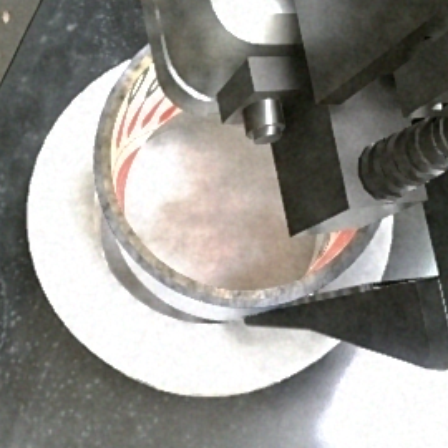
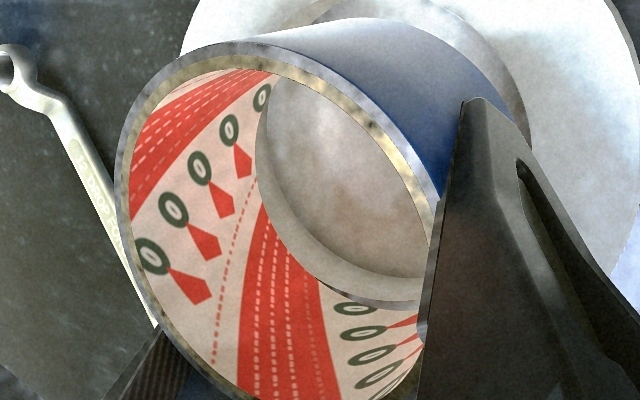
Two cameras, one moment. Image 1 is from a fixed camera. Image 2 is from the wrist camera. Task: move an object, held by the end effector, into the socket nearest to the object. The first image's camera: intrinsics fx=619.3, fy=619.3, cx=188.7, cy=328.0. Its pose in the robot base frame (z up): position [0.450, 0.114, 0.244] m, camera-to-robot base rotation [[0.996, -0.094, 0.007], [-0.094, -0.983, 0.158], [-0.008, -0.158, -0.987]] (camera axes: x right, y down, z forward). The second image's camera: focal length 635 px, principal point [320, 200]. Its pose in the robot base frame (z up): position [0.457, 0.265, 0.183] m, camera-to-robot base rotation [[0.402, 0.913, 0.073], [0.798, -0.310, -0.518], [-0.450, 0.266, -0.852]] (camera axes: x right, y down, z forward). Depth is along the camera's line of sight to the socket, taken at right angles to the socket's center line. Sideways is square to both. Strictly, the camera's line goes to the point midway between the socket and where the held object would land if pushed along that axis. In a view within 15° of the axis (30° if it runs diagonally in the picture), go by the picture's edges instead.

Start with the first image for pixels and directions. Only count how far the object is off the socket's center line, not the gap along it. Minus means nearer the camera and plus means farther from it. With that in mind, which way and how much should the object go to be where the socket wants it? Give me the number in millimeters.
-1 mm

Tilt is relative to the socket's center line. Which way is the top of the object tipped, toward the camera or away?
toward

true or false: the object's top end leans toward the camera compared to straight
true
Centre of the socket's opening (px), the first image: [209, 208]
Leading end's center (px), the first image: [228, 203]
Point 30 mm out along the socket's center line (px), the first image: [212, 175]
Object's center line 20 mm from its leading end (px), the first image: [234, 186]
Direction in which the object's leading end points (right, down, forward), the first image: [-0.03, 0.06, 1.00]
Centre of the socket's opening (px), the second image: [368, 154]
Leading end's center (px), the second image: [368, 182]
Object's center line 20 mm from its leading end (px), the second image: [330, 207]
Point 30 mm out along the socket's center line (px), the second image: [317, 181]
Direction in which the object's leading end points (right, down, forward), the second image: [0.52, -0.32, 0.79]
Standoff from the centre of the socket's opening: 5 mm
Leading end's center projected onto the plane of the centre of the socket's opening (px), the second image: [376, 177]
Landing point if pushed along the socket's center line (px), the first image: [228, 208]
